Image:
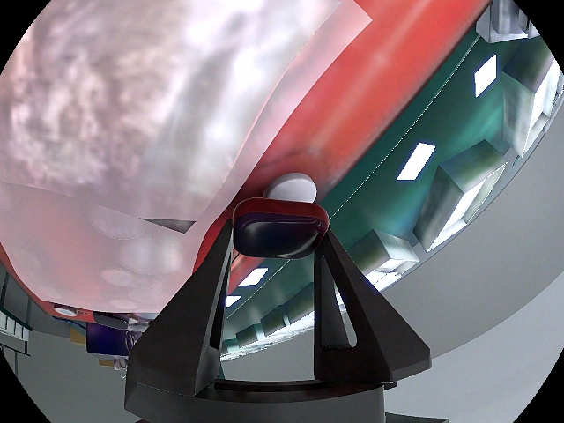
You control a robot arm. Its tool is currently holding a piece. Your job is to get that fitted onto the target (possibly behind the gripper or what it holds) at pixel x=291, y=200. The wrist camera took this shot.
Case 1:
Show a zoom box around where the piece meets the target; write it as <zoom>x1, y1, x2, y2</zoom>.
<zoom>190, 140, 350, 300</zoom>
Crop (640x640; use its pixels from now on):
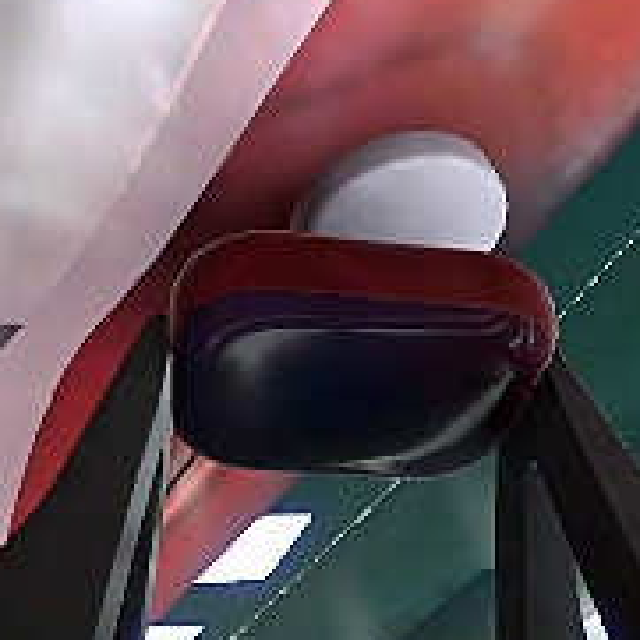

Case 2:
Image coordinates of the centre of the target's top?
(407, 242)

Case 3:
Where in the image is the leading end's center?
(351, 329)

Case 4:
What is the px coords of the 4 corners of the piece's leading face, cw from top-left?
(194, 213), (549, 248), (466, 414), (188, 395)

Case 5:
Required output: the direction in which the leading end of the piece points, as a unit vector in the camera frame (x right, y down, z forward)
[-0.04, -0.77, 0.64]

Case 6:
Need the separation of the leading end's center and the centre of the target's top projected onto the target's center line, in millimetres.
11.5

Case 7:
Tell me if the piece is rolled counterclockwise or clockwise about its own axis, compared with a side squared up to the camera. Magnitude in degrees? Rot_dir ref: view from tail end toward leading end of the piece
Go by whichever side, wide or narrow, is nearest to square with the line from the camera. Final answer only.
10° clockwise

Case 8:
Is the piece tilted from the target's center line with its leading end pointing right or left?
right

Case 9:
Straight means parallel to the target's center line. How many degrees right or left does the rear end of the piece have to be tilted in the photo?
14° right.

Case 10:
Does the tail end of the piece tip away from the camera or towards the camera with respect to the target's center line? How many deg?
5° towards
